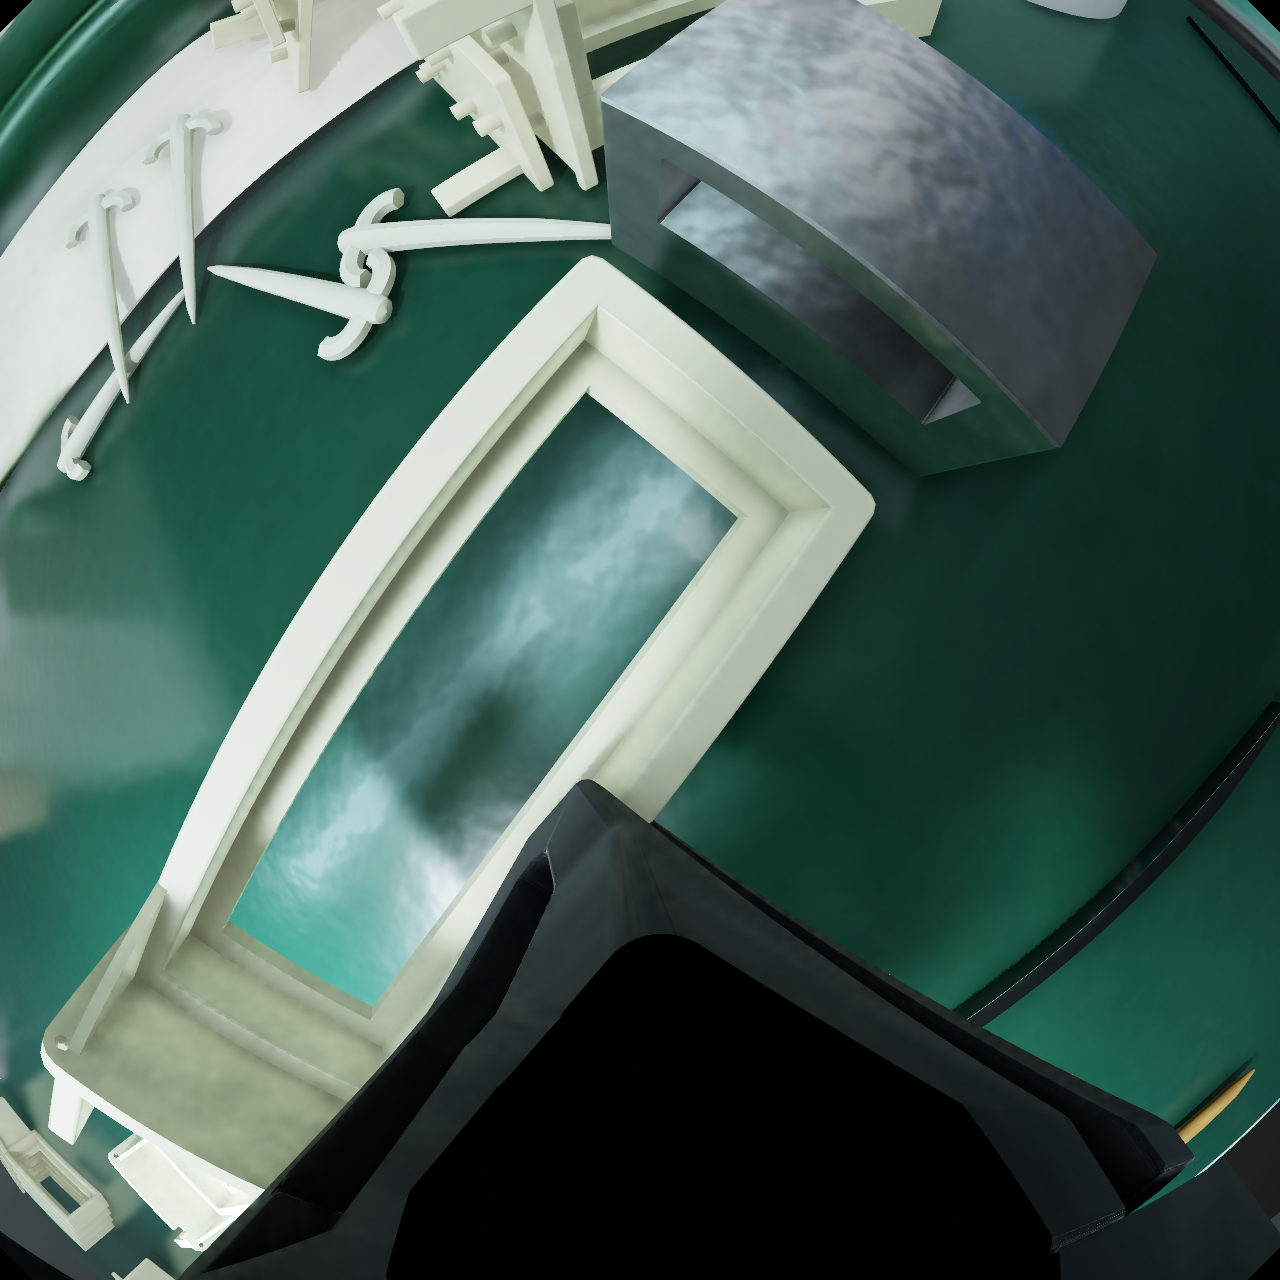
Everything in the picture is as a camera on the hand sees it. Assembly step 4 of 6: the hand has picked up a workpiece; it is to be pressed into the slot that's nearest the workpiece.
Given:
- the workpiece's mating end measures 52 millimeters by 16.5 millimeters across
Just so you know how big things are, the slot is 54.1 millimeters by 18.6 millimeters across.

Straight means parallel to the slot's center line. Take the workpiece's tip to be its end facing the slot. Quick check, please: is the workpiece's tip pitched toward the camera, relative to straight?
No

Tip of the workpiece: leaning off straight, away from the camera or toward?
Away

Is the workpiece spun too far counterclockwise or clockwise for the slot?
Clockwise

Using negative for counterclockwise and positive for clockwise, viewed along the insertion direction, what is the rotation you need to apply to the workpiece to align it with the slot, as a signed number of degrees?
-9°

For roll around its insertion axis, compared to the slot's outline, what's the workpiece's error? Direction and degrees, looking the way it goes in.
Clockwise 9°

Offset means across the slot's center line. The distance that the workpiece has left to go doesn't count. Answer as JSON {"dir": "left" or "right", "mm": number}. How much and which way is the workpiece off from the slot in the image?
{"dir": "left", "mm": 0.7}

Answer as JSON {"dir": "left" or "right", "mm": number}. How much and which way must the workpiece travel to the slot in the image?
{"dir": "right", "mm": 0.7}

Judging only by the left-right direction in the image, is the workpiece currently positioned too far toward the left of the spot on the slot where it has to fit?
Yes

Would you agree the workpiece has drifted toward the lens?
No
